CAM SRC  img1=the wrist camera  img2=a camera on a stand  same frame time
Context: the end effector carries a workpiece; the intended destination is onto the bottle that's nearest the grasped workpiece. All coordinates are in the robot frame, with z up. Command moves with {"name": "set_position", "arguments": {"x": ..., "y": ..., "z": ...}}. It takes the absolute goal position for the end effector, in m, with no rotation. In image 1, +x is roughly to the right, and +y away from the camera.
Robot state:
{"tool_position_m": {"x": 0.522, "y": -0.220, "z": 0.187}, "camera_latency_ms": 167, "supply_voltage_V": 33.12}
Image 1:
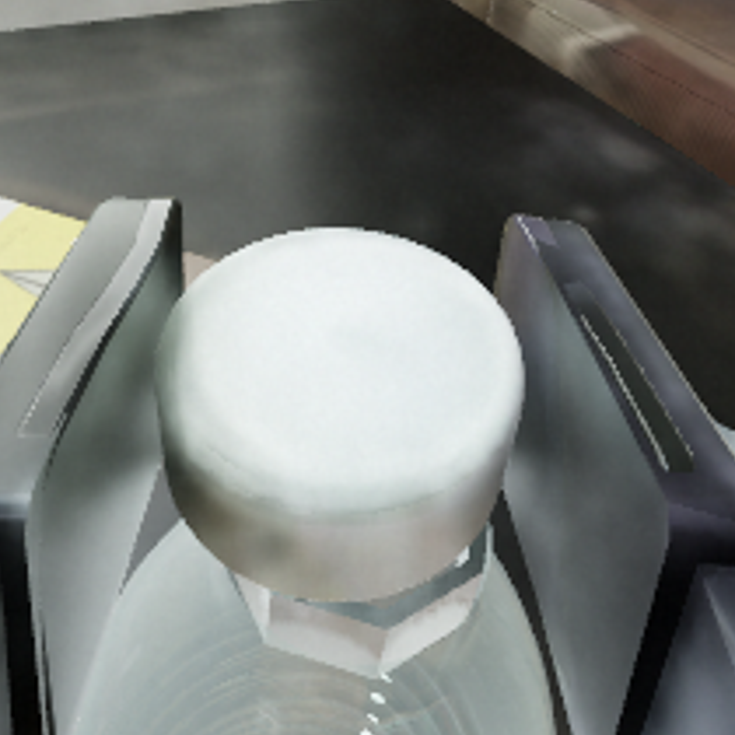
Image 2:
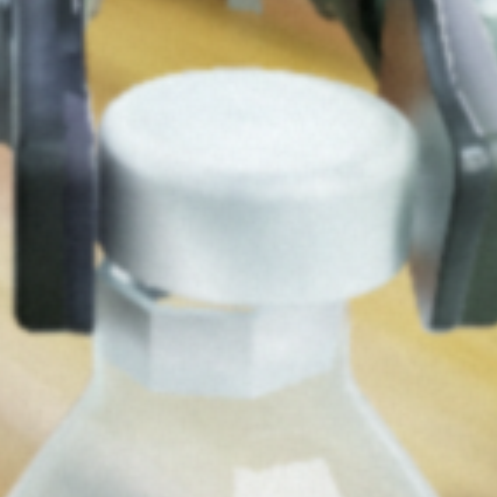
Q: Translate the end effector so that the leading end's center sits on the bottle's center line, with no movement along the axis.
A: {"name": "set_position", "arguments": {"x": 0.525, "y": -0.223, "z": 0.187}}

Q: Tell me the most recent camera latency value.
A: 167 ms

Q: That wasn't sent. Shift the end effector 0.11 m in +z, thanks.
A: {"name": "set_position", "arguments": {"x": 0.522, "y": -0.220, "z": 0.297}}
